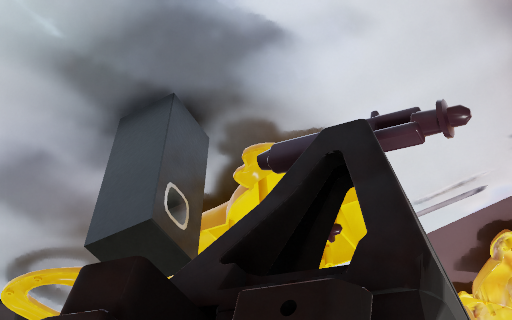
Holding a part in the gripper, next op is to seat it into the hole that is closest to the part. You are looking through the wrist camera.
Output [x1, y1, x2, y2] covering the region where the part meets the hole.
[100, 80, 340, 320]
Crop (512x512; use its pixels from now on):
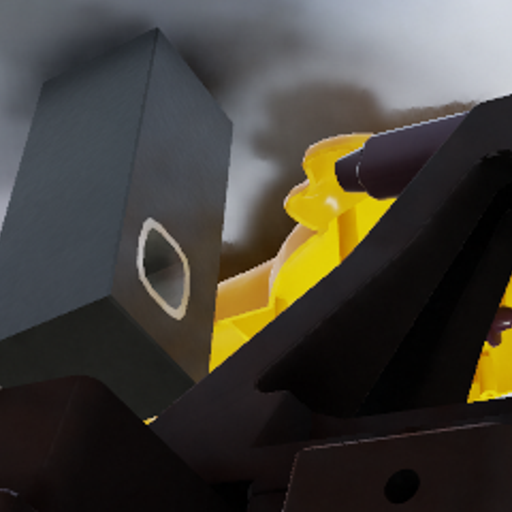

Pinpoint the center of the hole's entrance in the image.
[164, 268]

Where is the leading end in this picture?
[343, 176]

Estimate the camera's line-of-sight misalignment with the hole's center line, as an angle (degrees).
63 deg

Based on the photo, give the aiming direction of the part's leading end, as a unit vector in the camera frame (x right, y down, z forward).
[-0.85, 0.20, 0.49]

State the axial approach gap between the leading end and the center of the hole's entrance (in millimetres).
35.5 mm

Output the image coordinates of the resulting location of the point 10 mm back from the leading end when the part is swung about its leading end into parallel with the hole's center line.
[403, 151]

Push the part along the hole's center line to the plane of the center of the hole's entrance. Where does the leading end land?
[148, 257]

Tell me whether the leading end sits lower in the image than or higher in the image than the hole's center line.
Higher

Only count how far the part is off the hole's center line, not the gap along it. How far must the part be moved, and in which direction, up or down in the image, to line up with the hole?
2.5 mm down

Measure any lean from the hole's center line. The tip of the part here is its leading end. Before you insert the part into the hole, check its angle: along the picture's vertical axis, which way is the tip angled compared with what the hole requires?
Up

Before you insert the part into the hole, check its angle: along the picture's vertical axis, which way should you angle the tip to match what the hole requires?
Down

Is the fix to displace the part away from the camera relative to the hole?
Yes

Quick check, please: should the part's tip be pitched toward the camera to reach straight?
Yes

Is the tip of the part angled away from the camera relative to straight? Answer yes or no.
yes
